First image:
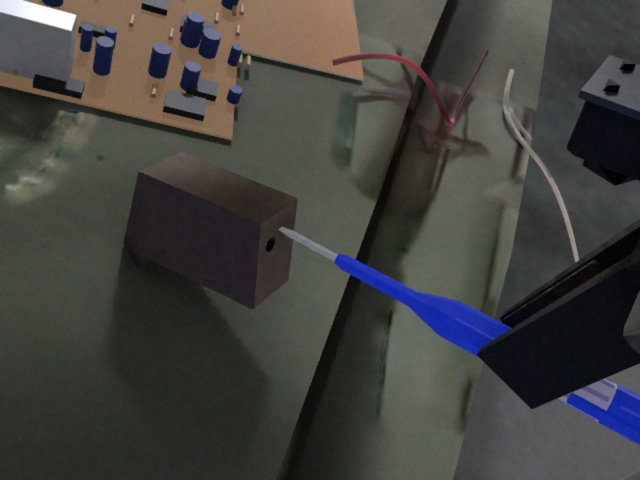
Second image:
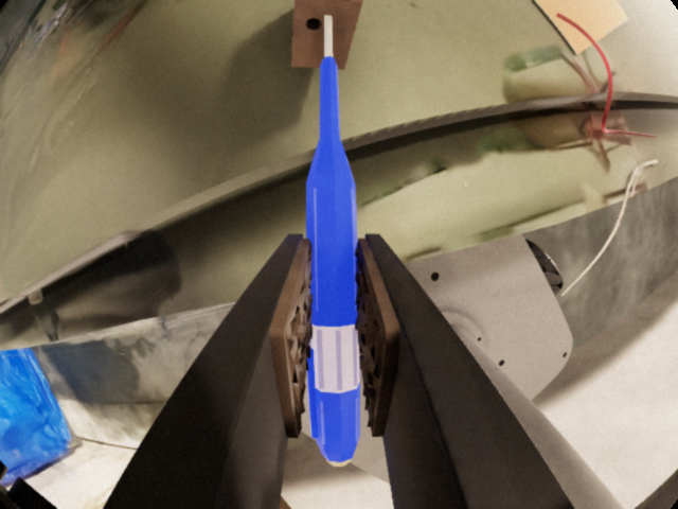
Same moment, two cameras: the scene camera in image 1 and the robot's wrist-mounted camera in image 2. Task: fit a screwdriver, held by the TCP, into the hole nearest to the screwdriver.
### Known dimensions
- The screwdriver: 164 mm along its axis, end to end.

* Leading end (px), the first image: [280, 228]
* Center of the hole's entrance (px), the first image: [270, 244]
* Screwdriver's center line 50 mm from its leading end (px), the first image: [389, 286]
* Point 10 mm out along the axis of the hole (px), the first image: [291, 254]
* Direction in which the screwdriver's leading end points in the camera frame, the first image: [-0.84, -0.44, 0.32]
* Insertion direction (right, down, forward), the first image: [-0.85, -0.36, 0.38]
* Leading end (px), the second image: [328, 15]
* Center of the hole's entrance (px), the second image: [313, 24]
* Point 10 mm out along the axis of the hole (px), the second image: [313, 37]
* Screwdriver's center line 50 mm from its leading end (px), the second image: [329, 111]
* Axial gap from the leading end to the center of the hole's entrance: 0.4 mm
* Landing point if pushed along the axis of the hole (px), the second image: [328, 14]
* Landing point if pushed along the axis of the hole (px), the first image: [279, 227]
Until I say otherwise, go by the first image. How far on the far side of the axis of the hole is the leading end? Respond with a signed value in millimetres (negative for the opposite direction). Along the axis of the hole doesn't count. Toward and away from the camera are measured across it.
1.1
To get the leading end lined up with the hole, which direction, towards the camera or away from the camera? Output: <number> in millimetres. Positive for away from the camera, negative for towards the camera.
-1.1
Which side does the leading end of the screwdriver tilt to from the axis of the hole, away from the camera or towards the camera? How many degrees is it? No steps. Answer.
Towards, 4°
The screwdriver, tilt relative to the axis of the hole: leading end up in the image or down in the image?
Up
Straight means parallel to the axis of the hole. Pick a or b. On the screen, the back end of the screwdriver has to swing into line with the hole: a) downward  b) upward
b
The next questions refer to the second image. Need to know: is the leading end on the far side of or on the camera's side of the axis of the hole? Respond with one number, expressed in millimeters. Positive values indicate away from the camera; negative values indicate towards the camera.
-4.9
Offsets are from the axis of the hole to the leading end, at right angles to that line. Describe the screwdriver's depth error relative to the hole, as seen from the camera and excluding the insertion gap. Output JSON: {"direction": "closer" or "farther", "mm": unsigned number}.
{"direction": "closer", "mm": 4.9}
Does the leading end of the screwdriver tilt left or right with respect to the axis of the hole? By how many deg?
0°
